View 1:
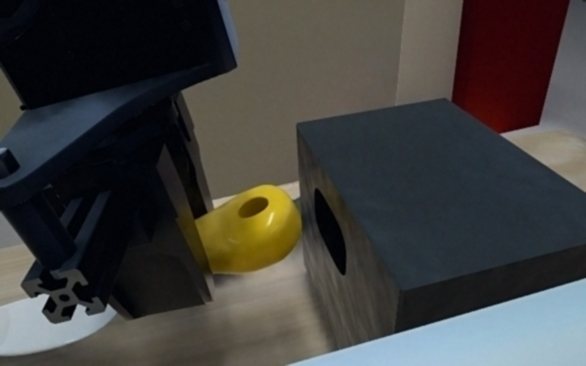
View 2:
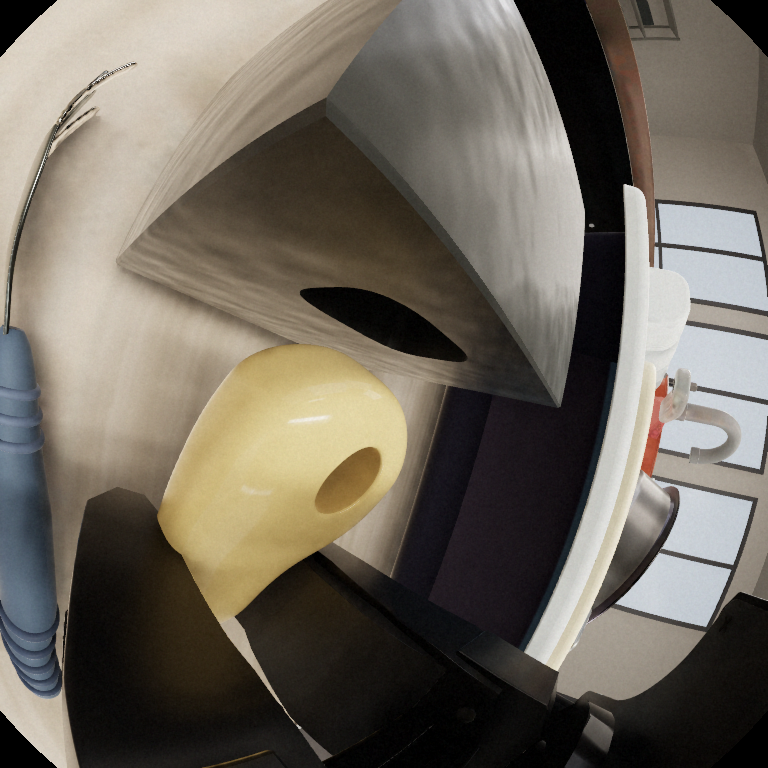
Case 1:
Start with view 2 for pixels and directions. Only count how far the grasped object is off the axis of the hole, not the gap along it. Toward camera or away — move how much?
8.0 mm away from the camera.
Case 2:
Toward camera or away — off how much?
8.0 mm toward the camera.
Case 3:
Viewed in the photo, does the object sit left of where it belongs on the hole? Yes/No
Yes
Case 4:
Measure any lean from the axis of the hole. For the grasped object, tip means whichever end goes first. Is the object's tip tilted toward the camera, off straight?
Yes.
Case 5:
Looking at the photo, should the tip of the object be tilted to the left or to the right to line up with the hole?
To the left.
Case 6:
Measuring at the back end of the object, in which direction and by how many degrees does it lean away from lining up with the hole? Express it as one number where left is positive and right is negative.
+20°
